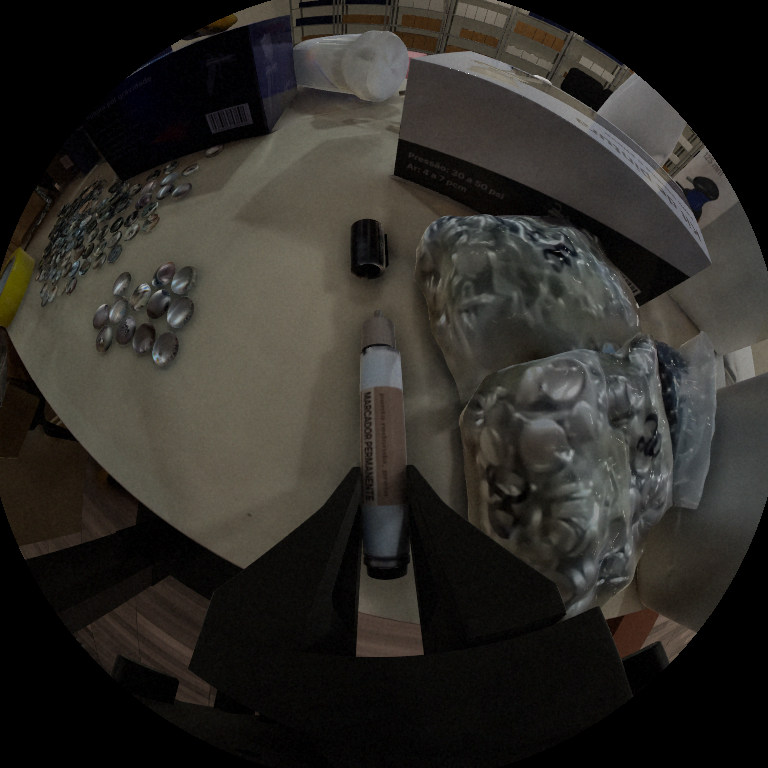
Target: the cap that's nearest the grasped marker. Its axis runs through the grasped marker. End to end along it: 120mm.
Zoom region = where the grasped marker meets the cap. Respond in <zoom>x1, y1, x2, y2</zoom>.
<zoom>300, 230, 460, 390</zoom>
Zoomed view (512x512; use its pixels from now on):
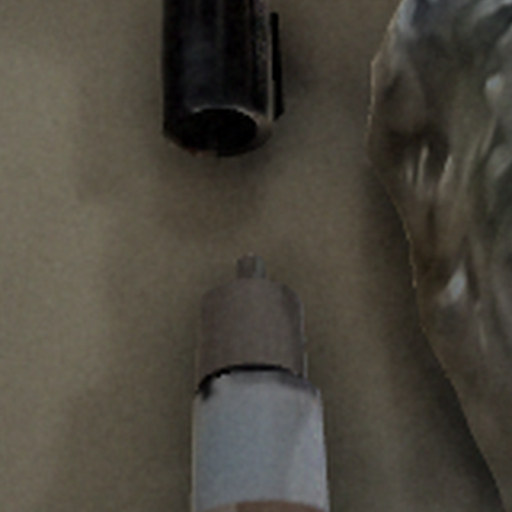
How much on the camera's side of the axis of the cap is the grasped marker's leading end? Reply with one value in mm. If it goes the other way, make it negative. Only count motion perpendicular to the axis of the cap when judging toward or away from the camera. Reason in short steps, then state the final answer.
Leading end at (249, 256), cap at (217, 130)
Gap along the axis ≈ 26.2 mm
Pushed straight in, it lands at (245, 118)
Its miss has a component of 11.1 px nearer to the camera
Scale that way ≈ 3.23 px/mm
Offset = 11.1 / 3.23 = 3.4 mm
So: +3.4
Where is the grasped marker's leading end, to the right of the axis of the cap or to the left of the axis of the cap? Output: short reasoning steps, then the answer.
Leading end at (249, 256), cap at (217, 130)
Gap along the axis ≈ 26.2 mm
Pushed straight in, it lands at (245, 118)
Its miss has a component of 28.4 px to the right
Scale that way ≈ 5.93 px/mm
Offset = 28.4 / 5.93 = 4.8 mm
So: right
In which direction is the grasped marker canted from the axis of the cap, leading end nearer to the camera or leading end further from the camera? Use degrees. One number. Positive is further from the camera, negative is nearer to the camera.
+10
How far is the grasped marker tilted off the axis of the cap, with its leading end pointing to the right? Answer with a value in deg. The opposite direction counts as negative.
0
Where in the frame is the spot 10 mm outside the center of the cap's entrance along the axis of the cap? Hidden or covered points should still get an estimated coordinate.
(217, 179)
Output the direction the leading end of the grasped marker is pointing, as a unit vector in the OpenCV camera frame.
[-0.03, -0.94, 0.35]
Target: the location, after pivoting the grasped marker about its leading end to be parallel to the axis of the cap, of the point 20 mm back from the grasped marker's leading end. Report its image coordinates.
(253, 378)
